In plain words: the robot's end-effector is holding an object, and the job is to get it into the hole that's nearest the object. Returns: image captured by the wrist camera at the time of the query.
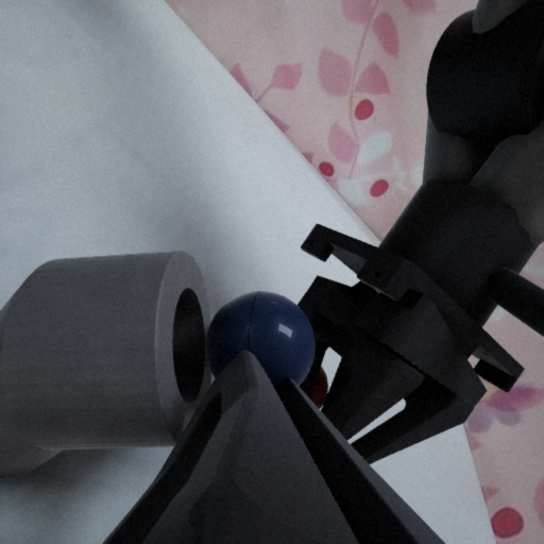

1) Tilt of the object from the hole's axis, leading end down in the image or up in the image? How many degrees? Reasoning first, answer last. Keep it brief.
Leading end at (208, 343)
30 mm back along its center line: (299, 346)
If it were straight, that would be at (300, 338)
The difference has a component of 7.7 px down in the image
At about 3.19 px/mm, that's 7.7 / 3.19 = 2.4 mm
Its rear end leans asin(2.4 / 30) = 5° that way, so its leading end points up in the image
Final answer: 5° up
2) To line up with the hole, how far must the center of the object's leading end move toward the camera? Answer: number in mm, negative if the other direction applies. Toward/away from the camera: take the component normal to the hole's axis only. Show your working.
Leading end at (208, 343), hole at (191, 344)
Gap along the axis ≈ 4.0 mm
Pushed straight in, it lands at (196, 343)
Its miss has a component of 5.4 px away from the camera
Scale that way ≈ 0.86 px/mm
Offset = 5.4 / 0.86 = 6.3 mm
Final answer: +6.3
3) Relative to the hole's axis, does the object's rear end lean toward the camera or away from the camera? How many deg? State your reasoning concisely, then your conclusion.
If it were straight, the object would be seen about 76° from end-on
It's seen about 71° from end-on
Its rear end leans 76 - 71 = 5° toward the camera, so its leading end points away from the camera
Final answer: 5° toward
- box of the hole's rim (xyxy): [172, 287, 205, 403]
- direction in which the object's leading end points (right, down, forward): [-0.98, 0.00, 0.18]
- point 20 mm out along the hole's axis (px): (254, 341)
